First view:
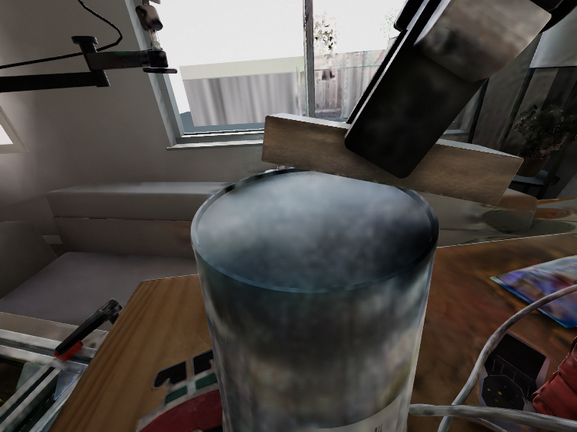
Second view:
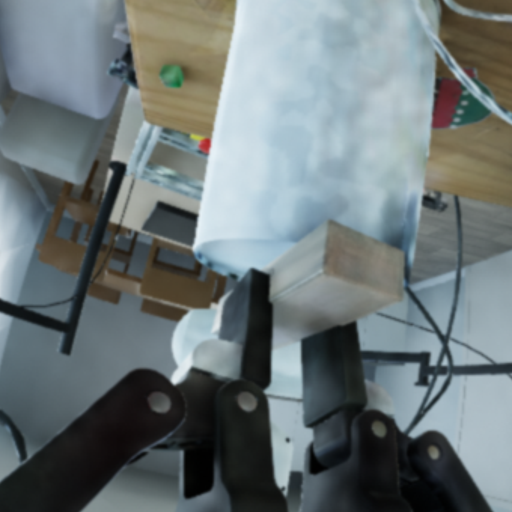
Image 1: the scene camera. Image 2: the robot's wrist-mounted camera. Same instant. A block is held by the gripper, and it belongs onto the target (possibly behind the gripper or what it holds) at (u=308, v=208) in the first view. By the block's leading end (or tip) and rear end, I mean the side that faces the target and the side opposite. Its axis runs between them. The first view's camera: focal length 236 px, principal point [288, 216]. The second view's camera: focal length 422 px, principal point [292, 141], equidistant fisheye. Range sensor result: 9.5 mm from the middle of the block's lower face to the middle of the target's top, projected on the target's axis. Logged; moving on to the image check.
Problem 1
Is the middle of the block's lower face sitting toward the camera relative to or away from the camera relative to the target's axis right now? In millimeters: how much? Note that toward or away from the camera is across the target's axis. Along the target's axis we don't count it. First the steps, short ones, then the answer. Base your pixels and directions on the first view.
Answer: The first view: leading end at [368, 173], target at [308, 208]
The second view: leading end at [296, 280], target at [300, 270]
Let g be the gap along the axis, d the offset away from the first view's camera, and s the offset to the right in the first view
s ≈ 20.9 mm
In the first view it looks 12.5 mm out along the axis: 0.87 g + 0.48 d - 0.07 s = 12.5
In the second view it looks -1.0 mm across the axis (right is positive): -0.89 d + 0.45 s = -1.0
Solving: g = 9.6 mm, d = 11.7 mm
Answer: away, 11.7 mm
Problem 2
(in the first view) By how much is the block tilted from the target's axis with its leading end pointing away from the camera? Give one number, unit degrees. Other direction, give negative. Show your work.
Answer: Leading end at [368, 173]
10 mm back along its center line: [376, 145]
If it were straight, that would be at [371, 145]
The difference has a component of 0.8 px away from the camera
At about 0.81 px/mm, that's 0.8 / 0.81 = 1.0 mm
Its rear end leans asin(1.0 / 10) = 6° that way, so its leading end points toward the camera
Answer: -6
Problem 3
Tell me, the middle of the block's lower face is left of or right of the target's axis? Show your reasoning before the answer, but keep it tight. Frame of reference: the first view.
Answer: Leading end at [368, 173], target at [308, 208]
Gap along the axis ≈ 9.5 mm
Pushed straight on, it lands at [365, 196]
Its miss has a component of 56.5 px right
Scale that way ≈ 2.71 px/mm
Offset = 56.5 / 2.71 = 20.8 mm
Answer: right
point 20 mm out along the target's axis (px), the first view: [307, 154]
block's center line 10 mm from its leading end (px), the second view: [291, 309]
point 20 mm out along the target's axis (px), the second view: [292, 321]
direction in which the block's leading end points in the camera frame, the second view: [0.16, -0.71, 0.68]
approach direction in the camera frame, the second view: [0.15, -0.84, 0.51]
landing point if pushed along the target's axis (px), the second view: [300, 252]
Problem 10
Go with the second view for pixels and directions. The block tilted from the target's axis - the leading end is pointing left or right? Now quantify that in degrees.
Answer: right, 1°
